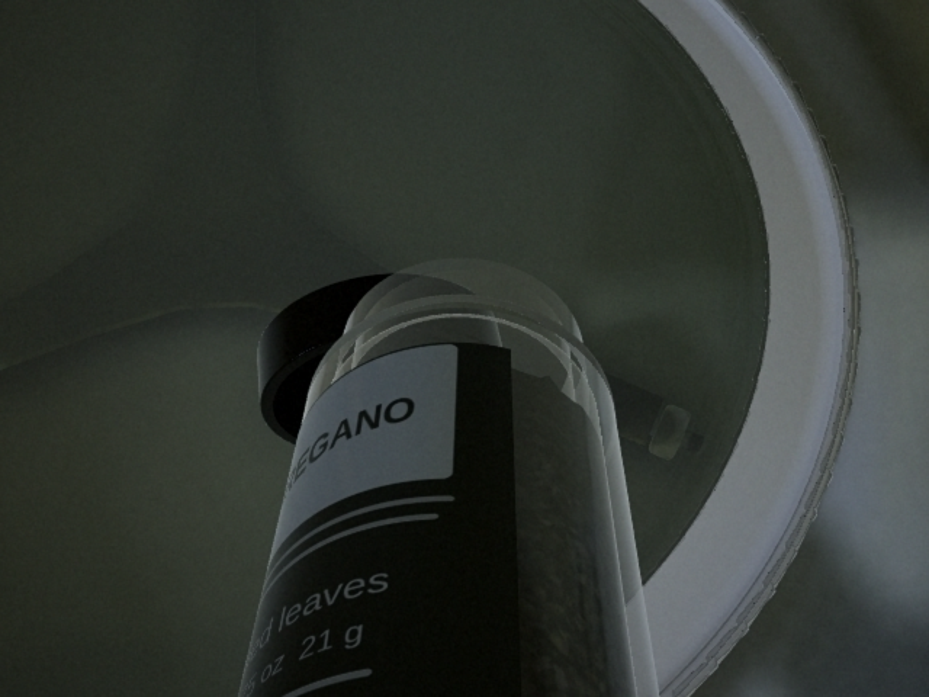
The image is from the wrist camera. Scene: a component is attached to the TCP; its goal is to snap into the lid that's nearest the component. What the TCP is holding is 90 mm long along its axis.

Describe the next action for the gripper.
Tilt the component's rear end 9° to the right and 21° further from the camera, pivoting on its leading end. Shift the component 13.4 mm to the left and 23.7 mm further from the camera. Then push it straight in.
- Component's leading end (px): (462, 360)
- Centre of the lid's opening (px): (386, 398)
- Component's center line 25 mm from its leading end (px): (458, 476)
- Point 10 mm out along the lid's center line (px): (394, 448)
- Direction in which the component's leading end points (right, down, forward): [0.02, -0.61, 0.79]
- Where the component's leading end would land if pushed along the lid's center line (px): (452, 312)
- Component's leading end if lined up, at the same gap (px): (393, 444)
